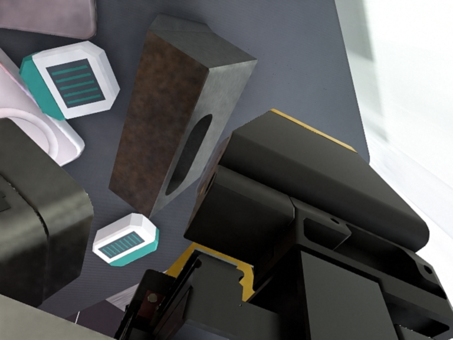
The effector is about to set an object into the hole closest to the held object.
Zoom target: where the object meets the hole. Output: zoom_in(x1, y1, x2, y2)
zoom_in(100, 80, 270, 250)
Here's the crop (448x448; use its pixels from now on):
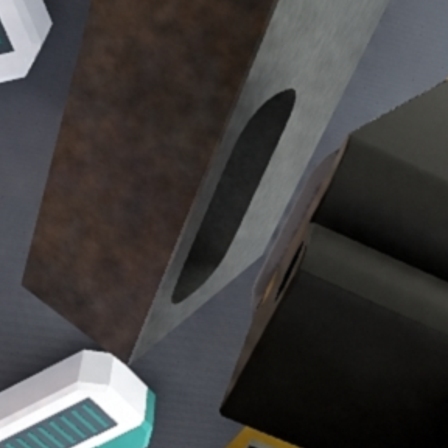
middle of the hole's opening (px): [231, 203]
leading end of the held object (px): [288, 223]
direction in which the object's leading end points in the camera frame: [-0.80, -0.58, 0.17]
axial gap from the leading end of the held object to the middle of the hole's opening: 11.9 mm
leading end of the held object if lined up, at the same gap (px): [277, 235]
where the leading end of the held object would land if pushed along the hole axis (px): [243, 191]
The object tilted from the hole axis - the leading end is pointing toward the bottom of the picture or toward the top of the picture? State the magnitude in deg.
1° up
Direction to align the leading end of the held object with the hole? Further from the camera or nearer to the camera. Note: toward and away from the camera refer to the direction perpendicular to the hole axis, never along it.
nearer
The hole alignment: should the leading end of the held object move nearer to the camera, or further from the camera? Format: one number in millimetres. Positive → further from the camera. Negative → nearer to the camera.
-1.9
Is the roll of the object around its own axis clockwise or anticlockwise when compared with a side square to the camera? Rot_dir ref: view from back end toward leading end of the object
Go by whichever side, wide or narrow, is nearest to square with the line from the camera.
anticlockwise
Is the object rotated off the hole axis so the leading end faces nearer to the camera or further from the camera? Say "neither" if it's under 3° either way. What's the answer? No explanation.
neither
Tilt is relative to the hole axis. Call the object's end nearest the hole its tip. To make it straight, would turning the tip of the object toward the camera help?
Yes
